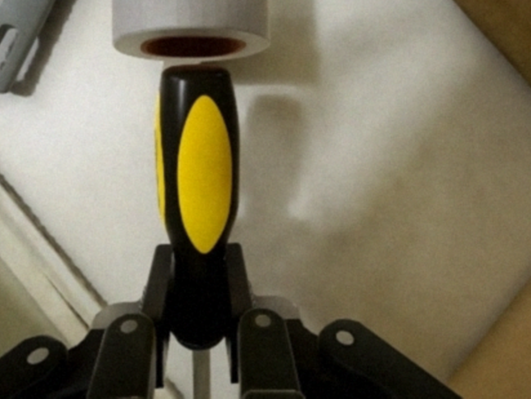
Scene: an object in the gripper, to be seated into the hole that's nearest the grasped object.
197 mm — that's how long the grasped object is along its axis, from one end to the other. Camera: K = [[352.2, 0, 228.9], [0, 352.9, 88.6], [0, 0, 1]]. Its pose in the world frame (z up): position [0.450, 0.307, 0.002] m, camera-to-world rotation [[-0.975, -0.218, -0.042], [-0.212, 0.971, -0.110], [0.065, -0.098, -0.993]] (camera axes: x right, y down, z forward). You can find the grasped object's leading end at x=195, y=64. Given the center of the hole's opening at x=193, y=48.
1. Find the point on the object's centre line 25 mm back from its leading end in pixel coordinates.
x=197, y=140

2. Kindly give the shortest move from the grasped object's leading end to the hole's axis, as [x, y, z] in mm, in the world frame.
[0.9, 0.2, -8.1]

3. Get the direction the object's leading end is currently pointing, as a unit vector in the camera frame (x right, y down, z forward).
[0.00, -0.99, -0.17]

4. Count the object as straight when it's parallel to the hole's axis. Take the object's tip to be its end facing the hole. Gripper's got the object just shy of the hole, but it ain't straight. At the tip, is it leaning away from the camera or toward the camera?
Toward

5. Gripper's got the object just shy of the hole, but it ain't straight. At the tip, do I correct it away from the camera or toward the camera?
Away

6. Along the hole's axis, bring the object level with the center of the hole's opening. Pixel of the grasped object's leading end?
x=195, y=43

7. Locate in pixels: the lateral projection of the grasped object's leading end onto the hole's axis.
x=193, y=68

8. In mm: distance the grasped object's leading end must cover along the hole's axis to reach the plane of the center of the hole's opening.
7 mm

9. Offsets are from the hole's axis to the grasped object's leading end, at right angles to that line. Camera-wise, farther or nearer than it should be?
Nearer

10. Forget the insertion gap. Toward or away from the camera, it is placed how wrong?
Too much toward the camera

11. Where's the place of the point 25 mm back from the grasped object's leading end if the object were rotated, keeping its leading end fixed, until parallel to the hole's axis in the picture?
x=197, y=144

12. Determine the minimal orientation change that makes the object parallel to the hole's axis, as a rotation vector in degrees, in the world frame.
[15, 4, 1]

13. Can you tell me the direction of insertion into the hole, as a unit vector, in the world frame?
[0.25, -0.97, 0.00]
